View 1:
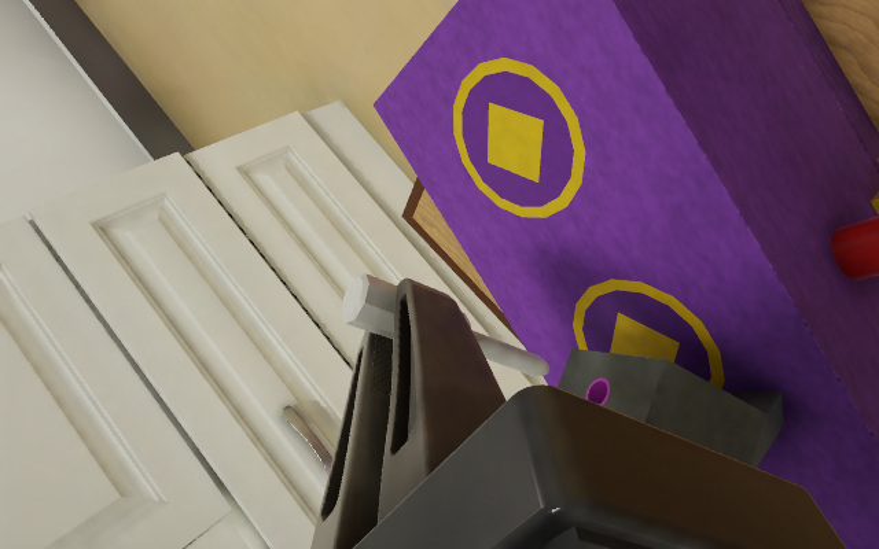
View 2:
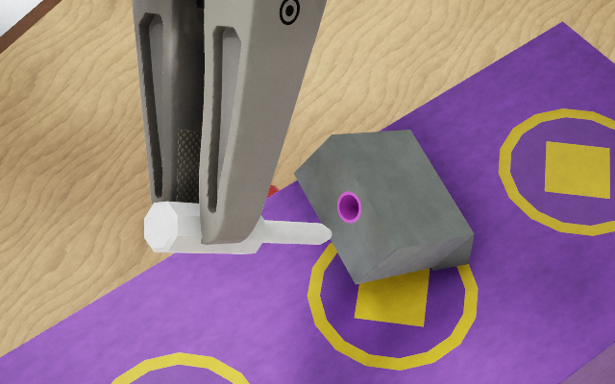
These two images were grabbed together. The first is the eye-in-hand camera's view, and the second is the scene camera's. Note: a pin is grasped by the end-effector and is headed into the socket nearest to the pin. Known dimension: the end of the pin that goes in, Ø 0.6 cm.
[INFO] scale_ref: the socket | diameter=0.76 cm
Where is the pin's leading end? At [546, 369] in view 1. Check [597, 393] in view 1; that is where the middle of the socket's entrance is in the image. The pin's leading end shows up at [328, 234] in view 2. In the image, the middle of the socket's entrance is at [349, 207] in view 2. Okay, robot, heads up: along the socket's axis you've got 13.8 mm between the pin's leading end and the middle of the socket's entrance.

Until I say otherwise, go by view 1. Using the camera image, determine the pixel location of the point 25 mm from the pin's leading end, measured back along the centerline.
[477, 344]
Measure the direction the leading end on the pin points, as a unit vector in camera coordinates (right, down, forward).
[0.82, 0.35, 0.46]
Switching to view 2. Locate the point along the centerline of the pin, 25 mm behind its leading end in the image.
[267, 231]
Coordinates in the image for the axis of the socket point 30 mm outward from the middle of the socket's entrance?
[278, 217]
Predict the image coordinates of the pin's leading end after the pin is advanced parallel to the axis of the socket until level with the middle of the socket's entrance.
[359, 229]
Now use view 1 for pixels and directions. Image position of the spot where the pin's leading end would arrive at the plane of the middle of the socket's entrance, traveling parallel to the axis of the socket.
[582, 387]
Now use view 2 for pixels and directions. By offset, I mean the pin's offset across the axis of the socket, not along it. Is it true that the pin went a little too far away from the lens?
No
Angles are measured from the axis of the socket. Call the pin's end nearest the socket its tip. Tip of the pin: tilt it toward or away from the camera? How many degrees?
Toward, 2°
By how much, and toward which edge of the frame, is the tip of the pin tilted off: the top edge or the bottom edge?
8° toward the bottom edge
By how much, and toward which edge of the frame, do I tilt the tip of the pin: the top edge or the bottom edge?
8° toward the top edge
